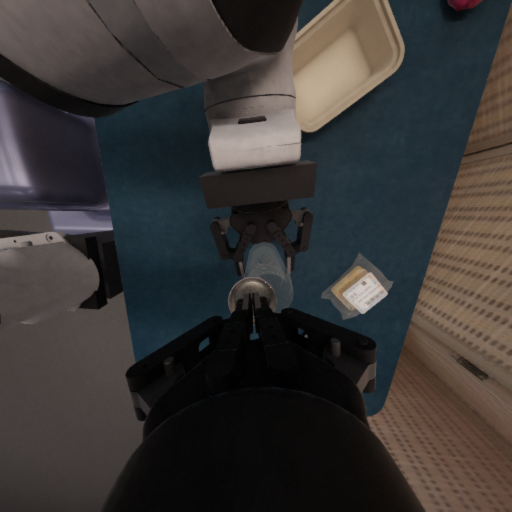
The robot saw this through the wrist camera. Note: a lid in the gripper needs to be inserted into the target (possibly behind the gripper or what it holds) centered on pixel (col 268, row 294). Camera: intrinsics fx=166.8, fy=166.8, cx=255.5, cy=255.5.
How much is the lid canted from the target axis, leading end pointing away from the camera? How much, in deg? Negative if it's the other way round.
15
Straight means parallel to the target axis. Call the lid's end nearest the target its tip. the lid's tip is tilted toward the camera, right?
no
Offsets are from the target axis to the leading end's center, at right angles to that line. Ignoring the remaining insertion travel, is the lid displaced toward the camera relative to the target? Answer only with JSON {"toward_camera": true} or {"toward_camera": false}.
{"toward_camera": true}
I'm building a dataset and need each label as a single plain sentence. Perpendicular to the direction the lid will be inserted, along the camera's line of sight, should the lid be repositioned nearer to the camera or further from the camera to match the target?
It should be repositioned further from the camera.
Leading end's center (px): (252, 296)
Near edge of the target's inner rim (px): (268, 274)
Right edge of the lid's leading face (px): (272, 295)
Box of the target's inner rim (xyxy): [246, 274, 290, 314]
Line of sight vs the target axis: 28°
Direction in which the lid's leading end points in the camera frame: [-0.02, 0.01, 1.00]
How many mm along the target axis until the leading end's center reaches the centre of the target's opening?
Can't tell exactly from this far: roughly 0 to 21 mm. A closer look would help.
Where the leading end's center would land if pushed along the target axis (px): (252, 292)
